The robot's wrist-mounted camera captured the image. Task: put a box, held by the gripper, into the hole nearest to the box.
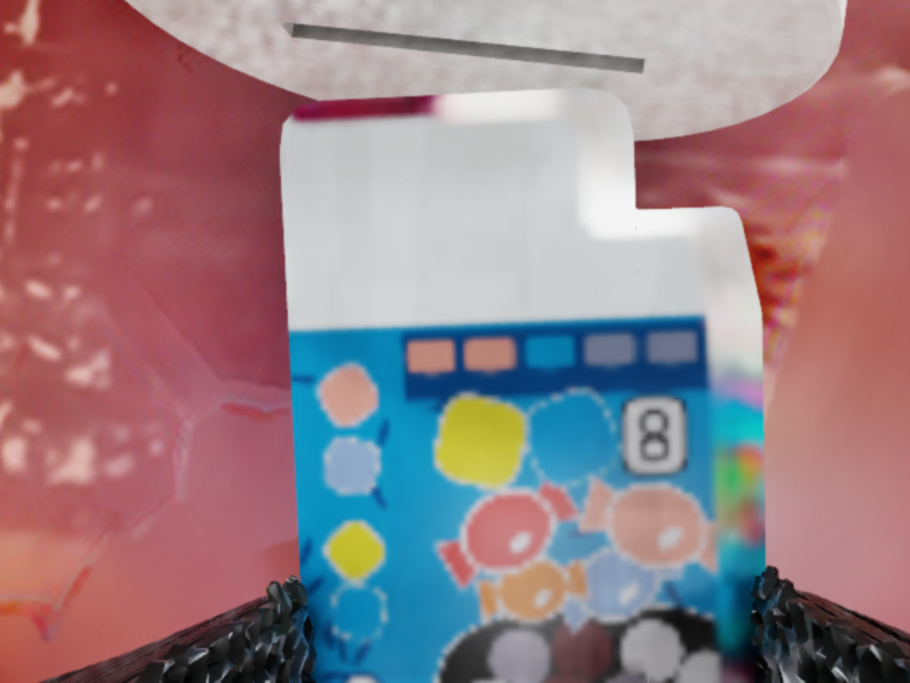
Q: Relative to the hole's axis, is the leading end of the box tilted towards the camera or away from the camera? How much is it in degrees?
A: 5 degrees towards
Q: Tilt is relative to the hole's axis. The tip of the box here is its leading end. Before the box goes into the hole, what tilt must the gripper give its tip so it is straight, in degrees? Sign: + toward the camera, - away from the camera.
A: -5°
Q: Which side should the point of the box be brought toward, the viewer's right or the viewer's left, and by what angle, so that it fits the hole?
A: The viewer's right, 11°
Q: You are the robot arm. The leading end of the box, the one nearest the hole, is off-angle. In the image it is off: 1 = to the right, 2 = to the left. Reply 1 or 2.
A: 2
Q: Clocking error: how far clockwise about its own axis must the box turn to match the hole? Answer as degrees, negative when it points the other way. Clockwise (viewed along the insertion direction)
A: -2
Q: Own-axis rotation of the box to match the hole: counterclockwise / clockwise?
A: Counterclockwise
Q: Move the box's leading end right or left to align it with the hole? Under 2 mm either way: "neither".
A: neither
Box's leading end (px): [451, 95]
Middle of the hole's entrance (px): [459, 47]
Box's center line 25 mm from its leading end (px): [459, 294]
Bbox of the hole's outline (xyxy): [277, 21, 647, 73]
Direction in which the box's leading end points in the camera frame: [-0.04, -1.00, -0.07]
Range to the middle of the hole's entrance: 10.2 cm
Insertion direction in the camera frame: [0.14, -0.99, 0.04]
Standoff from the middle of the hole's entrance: 6.3 mm
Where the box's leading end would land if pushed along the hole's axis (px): [458, 46]
